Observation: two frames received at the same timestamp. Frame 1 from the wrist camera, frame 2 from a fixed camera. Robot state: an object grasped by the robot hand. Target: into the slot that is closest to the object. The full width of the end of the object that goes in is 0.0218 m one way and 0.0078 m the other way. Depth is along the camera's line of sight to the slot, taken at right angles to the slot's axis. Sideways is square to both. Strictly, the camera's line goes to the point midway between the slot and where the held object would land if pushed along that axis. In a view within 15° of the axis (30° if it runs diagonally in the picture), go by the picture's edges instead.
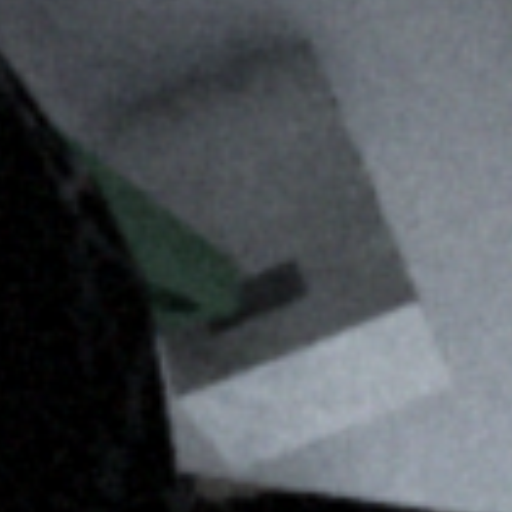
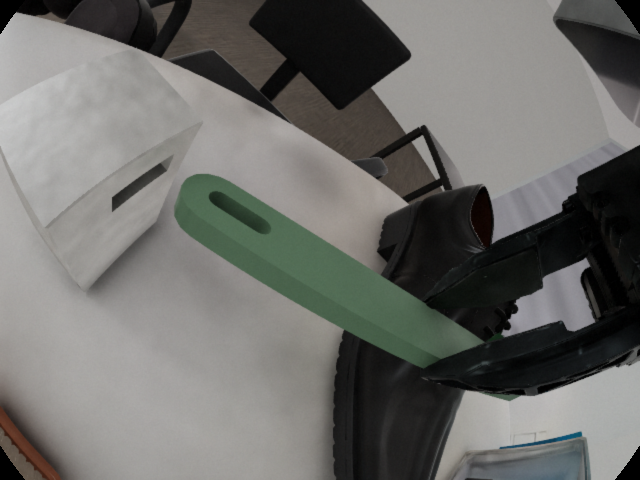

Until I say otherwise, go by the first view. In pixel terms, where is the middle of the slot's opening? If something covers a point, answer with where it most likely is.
(247, 299)
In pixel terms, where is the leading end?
(206, 302)
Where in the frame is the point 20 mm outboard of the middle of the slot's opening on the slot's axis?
(215, 249)
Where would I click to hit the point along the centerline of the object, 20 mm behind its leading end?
(160, 276)
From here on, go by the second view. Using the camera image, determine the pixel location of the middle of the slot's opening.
(142, 181)
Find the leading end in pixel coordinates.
(183, 188)
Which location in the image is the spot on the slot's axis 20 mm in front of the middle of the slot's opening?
(187, 231)
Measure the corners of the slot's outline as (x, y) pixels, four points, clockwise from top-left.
(112, 196), (174, 153), (167, 170), (111, 213)
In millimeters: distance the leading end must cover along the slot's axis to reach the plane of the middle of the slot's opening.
10 mm
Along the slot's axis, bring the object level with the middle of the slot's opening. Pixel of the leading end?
(160, 163)
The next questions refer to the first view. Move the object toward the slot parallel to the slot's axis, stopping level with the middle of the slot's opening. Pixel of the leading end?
(223, 326)
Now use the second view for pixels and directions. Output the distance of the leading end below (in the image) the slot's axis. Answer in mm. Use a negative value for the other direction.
-7
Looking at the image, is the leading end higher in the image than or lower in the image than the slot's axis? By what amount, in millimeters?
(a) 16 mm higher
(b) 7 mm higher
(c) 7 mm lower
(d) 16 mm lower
b
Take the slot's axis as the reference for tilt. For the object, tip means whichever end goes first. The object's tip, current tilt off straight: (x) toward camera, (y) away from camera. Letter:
y
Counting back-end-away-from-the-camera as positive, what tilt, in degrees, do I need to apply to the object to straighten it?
5.6 degrees
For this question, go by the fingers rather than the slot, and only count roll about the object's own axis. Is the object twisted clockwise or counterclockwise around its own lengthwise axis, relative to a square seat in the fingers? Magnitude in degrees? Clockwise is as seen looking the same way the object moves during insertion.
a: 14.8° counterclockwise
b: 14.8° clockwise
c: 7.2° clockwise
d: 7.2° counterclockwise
b
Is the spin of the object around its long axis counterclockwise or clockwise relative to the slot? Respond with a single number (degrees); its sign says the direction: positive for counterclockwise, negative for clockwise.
-17.0
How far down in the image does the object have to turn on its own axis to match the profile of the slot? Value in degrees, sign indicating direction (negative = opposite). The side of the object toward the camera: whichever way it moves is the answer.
+17.0
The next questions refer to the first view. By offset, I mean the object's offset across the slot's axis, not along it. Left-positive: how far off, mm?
7 mm
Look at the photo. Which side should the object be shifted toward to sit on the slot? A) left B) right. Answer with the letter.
B
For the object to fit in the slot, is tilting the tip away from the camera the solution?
No
